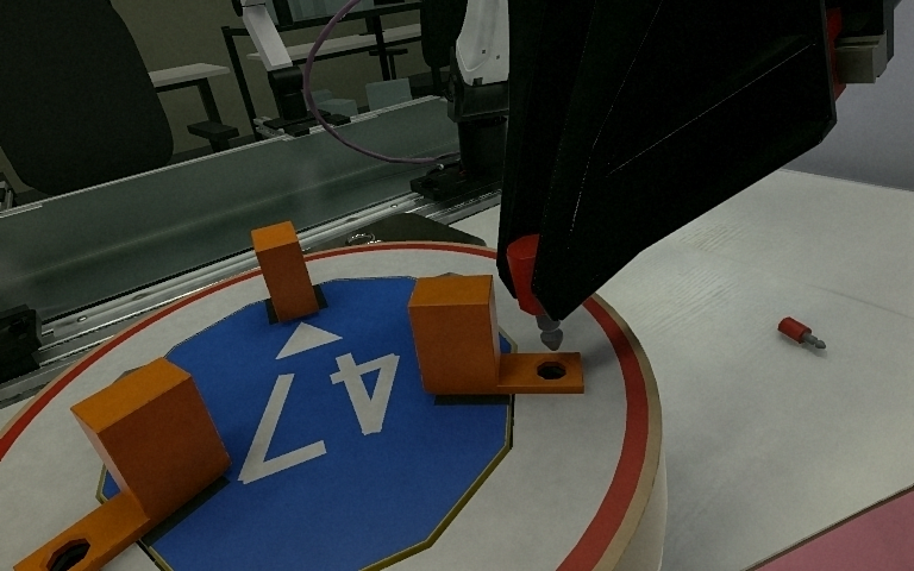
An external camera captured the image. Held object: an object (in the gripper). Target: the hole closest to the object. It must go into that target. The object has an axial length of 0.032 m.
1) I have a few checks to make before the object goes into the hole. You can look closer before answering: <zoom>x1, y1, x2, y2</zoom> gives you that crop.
<zoom>490, 280, 610, 400</zoom>
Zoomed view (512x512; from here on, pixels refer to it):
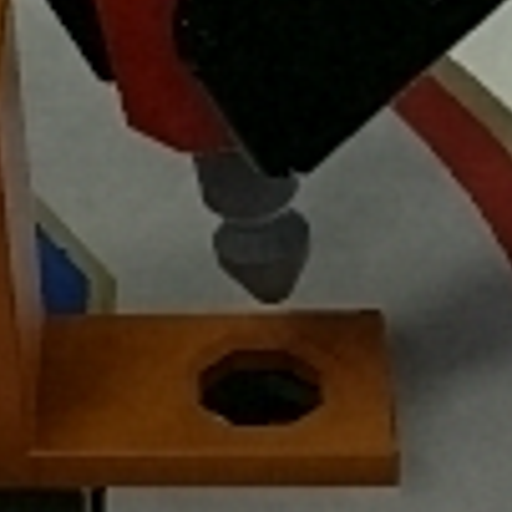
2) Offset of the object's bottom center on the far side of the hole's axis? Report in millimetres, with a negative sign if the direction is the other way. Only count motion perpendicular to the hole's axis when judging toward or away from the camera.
3
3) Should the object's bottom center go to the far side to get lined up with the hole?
no
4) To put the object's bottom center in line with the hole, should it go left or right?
left
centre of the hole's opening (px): [260, 377]
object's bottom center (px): [274, 294]
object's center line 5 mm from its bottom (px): [260, 231]
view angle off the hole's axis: 51°
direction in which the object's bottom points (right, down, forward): [0.26, 0.84, 0.47]
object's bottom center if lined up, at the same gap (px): [257, 320]
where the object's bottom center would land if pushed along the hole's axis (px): [276, 351]
